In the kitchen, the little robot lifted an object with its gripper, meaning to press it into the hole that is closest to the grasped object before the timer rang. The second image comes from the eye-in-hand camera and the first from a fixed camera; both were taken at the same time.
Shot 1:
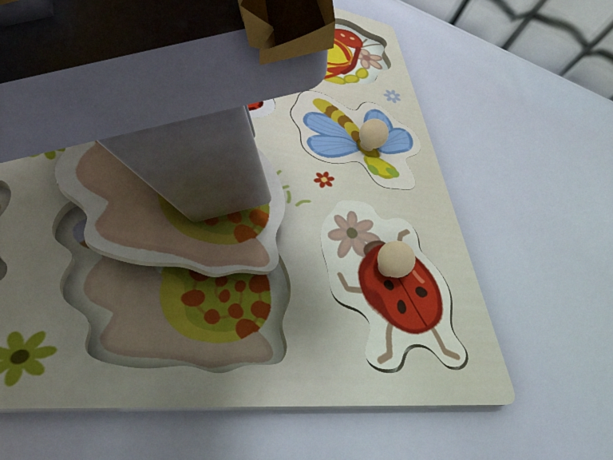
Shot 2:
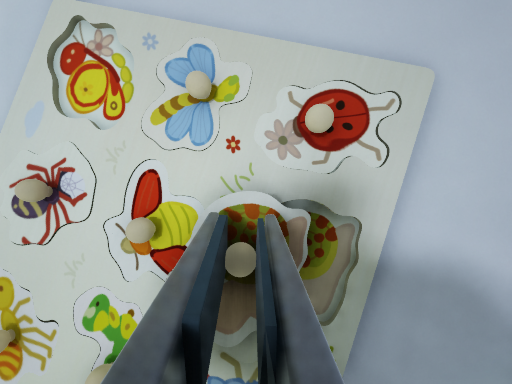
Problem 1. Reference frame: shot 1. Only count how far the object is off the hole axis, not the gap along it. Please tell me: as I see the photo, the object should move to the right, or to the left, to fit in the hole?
To the right

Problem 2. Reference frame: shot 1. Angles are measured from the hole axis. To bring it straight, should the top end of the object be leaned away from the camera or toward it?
Lean it 10 degrees away from the camera.

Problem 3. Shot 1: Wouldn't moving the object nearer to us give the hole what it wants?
Yes

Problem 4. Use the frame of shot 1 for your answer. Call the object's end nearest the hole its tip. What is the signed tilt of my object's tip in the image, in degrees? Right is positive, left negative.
-6°
